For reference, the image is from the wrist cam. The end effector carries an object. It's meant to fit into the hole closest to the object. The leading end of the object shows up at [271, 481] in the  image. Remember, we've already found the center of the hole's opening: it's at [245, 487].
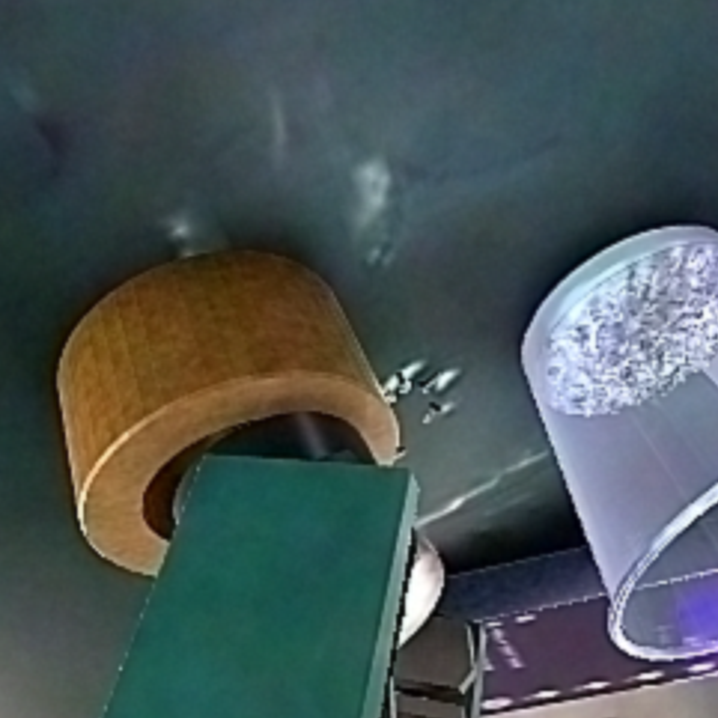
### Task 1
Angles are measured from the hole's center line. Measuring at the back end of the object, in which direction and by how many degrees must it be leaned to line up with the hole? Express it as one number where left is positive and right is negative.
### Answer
+2.8°

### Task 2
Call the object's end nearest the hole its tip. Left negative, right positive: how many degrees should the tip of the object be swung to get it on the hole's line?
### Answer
2.8°

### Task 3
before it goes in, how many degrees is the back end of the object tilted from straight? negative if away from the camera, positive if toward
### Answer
+5.1°

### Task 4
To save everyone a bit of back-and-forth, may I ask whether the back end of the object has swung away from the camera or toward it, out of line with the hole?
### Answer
Toward

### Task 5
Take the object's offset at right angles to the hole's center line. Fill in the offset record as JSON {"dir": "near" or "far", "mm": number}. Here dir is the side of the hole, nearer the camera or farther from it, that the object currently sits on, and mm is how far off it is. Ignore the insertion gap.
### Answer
{"dir": "near", "mm": 2.8}

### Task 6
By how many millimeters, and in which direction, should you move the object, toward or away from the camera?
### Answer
2.8 mm away from the camera

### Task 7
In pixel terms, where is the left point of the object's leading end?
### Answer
[175, 519]

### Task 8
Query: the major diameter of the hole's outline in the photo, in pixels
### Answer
211 px

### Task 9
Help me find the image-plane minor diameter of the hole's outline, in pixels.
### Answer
115 px

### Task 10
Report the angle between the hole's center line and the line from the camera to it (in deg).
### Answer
58.1 degrees

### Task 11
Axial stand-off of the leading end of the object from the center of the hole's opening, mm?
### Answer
2.2 mm

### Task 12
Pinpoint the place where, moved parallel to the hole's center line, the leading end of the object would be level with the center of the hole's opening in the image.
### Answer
[266, 468]

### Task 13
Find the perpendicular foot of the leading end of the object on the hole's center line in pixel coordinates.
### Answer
[249, 500]
